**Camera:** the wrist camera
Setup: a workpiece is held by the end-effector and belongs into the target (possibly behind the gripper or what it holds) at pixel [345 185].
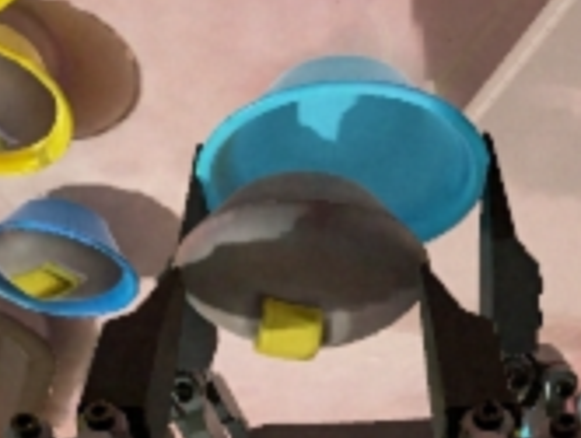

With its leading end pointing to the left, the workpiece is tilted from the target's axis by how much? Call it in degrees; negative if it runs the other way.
-1
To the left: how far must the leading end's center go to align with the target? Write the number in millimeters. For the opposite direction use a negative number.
-10.7
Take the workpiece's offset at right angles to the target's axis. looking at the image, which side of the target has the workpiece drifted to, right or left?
left
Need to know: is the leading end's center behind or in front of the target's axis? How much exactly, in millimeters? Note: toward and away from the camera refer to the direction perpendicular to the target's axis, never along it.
behind, 4.0 mm
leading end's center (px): [304, 217]
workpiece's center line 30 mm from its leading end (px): [303, 317]
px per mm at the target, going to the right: 3.9
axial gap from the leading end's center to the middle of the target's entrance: 7.3 mm
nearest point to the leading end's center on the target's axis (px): [346, 207]
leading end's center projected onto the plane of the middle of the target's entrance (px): [304, 195]
